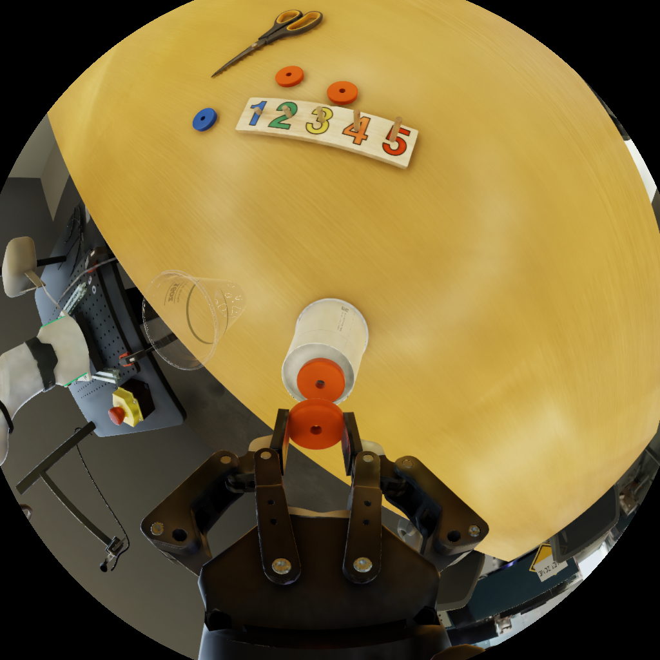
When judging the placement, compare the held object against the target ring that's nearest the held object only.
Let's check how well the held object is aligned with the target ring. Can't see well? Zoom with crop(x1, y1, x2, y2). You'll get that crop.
crop(260, 300, 400, 440)
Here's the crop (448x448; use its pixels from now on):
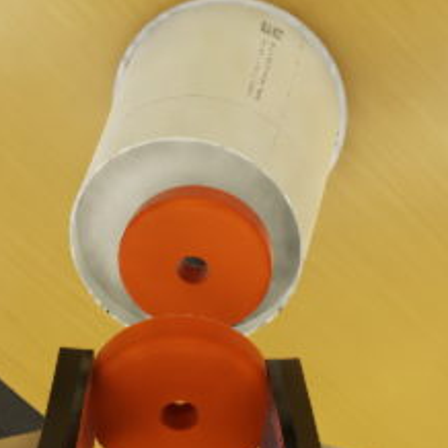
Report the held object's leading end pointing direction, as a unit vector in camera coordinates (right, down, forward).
[-0.05, -0.31, 0.95]
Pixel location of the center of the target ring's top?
(192, 270)
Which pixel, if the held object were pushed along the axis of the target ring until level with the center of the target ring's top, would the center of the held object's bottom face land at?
(202, 298)
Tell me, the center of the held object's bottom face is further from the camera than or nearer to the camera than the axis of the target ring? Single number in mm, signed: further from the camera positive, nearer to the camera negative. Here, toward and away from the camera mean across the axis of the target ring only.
7.1
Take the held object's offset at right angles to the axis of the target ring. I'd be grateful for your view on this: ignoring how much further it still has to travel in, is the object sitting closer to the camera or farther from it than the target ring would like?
farther
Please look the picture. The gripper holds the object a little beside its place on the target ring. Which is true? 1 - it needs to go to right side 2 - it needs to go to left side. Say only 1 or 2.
2
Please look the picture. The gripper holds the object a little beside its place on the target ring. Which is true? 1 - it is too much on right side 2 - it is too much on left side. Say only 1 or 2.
1
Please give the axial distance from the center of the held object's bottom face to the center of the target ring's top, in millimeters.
34.4
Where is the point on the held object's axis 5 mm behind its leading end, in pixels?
(180, 401)
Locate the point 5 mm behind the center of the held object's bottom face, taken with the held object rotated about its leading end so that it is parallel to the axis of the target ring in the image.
(176, 400)
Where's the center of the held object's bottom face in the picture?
(179, 385)
